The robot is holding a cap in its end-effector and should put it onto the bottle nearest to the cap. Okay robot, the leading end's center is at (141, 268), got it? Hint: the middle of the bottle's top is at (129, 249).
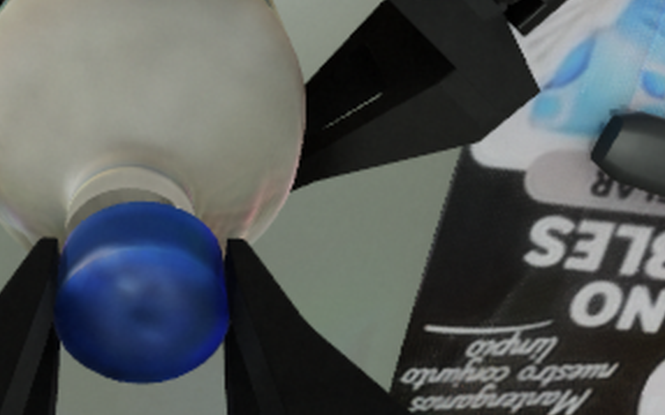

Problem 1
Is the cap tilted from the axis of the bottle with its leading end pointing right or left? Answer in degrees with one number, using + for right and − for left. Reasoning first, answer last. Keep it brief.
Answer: Leading end at (141, 268)
10 mm back along its center line: (141, 307)
If it were straight, that would be at (141, 298)
The difference has a component of 0.5 px right
At about 6.12 px/mm, that's 0.5 / 6.12 = 0.1 mm
Its tail end leans asin(0.1 / 10) = 1° that way, so its leading end points left
=> -1
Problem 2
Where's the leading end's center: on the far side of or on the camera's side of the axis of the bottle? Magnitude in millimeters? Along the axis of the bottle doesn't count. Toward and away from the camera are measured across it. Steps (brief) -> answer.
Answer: Leading end at (141, 268), bottle at (129, 249)
Gap along the axis ≈ 7.1 mm
Pushed straight on, it lands at (142, 249)
Its miss has a component of 0.9 px towards the camera
Scale that way ≈ 4.94 px/mm
Offset = 0.9 / 4.94 = 0.2 mm
=> 0.2 mm to the camera's side
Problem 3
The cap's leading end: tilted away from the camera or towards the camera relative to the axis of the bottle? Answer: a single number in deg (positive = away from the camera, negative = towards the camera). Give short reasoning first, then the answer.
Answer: If it were straight, the cap would be seen about 29° from end-on
It's seen about 39° from end-on
Its tail end leans 39 - 29 = 10° away from the camera, so its leading end points towards the camera
=> -10
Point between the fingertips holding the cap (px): (142, 265)
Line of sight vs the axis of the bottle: 28°
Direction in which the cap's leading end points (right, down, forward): [0.03, -0.62, 0.78]
